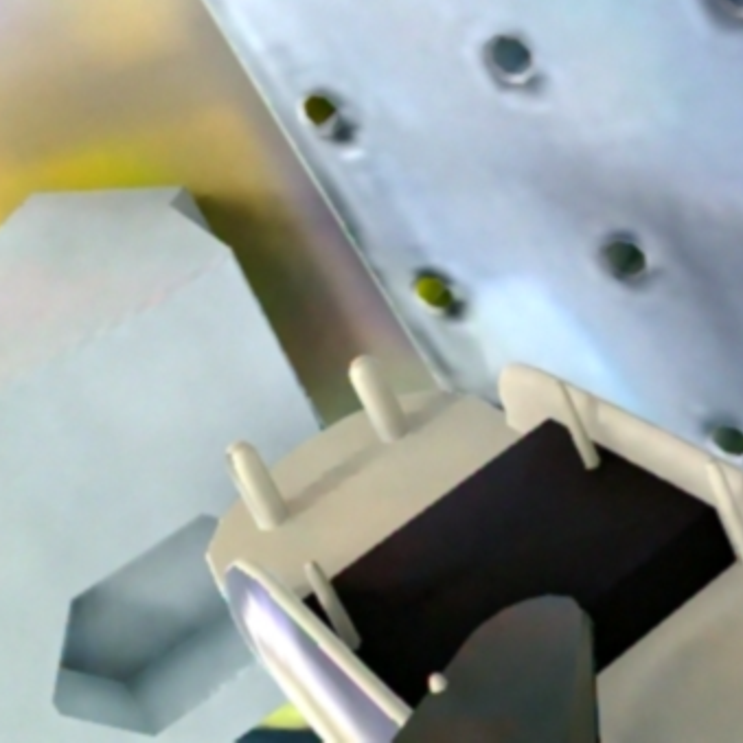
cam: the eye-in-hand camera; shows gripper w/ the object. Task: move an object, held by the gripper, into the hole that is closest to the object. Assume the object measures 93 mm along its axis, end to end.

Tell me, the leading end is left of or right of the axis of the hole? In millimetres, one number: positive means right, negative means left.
7
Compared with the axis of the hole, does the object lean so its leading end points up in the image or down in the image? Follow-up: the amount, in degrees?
down, 1°
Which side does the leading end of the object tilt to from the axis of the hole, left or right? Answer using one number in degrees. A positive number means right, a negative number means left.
-3
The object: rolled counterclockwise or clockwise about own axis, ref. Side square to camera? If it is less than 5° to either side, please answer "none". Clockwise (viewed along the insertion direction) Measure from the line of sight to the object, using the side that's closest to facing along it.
clockwise
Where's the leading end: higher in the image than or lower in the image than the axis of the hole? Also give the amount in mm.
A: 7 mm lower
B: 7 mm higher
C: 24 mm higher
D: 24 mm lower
C
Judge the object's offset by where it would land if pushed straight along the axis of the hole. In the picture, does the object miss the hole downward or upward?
It misses upward in the picture.
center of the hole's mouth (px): (178, 625)
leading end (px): (301, 454)
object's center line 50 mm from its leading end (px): (610, 693)
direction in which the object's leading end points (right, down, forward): [-0.44, -0.13, 0.89]
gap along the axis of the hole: 17 mm
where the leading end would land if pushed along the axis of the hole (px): (240, 396)
